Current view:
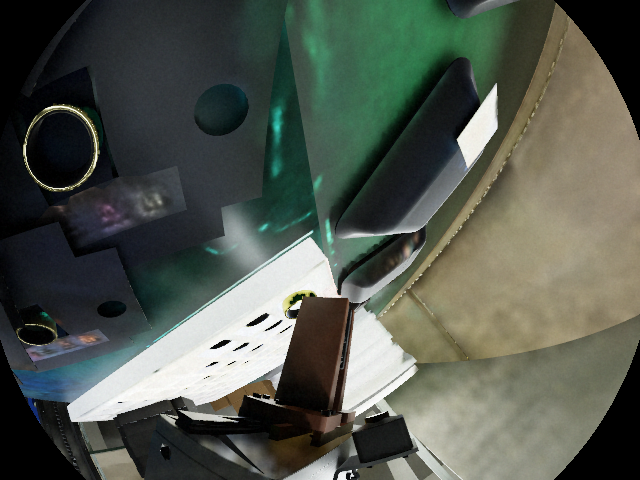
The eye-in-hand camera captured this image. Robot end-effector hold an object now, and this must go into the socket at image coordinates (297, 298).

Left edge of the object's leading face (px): (282, 308)
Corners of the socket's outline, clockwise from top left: (275, 305), (310, 281), (316, 291), (287, 312)
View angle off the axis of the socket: 73°
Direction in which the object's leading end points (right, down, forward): [-0.38, -0.65, 0.66]
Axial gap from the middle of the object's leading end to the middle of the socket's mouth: 5.9 mm
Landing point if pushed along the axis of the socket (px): (294, 293)
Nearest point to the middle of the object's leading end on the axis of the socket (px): (302, 305)
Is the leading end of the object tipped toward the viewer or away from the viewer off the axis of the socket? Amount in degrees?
14° away
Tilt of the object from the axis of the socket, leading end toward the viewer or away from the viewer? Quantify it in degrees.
14° away
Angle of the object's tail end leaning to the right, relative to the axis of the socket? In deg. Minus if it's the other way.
-9
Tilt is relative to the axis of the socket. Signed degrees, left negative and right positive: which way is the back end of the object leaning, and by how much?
-9°
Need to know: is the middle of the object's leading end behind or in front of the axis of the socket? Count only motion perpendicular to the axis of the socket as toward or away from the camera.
In front
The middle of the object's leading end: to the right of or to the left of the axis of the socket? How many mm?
0.3 mm left
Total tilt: 17°
